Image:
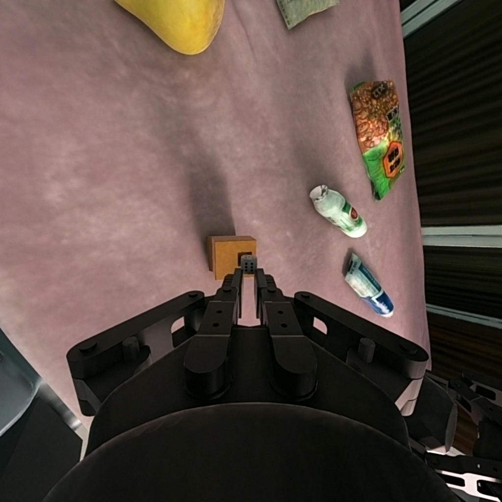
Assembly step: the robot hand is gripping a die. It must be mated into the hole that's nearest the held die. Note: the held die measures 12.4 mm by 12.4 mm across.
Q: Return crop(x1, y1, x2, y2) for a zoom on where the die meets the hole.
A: crop(200, 200, 300, 300)
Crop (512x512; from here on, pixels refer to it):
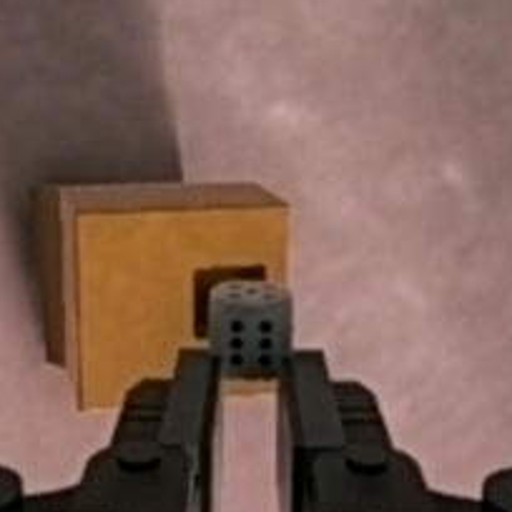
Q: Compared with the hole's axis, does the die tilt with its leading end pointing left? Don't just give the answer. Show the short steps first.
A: Leading end at (251, 317)
10 mm back along its center line: (251, 338)
If it were straight, that would be at (269, 337)
The difference has a component of 17.6 px left
At about 6.46 px/mm, that's 17.6 / 6.46 = 2.7 mm
Its rear end leans asin(2.7 / 10) = 16° that way, so its leading end points right
So: No
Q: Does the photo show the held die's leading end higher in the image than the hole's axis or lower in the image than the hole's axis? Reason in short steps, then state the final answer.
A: Leading end at (251, 317), hole at (230, 302)
Gap along the axis ≈ 24.9 mm
Pushed straight in, it lands at (214, 277)
Its miss has a component of 26.3 px up in the image
Scale that way ≈ 5.28 px/mm
Offset = 26.3 / 5.28 = 5.0 mm
So: Higher
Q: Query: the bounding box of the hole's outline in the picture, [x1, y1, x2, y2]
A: [193, 264, 266, 340]
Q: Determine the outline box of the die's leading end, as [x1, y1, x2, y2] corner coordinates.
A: [212, 279, 291, 355]
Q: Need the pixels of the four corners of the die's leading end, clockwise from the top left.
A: (212, 279), (291, 280), (289, 355), (212, 354)
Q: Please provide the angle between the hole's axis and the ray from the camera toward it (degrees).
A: 22°
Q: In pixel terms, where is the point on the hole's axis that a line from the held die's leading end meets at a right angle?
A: (268, 345)
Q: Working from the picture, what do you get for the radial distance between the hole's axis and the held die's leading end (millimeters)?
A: 5.8 mm
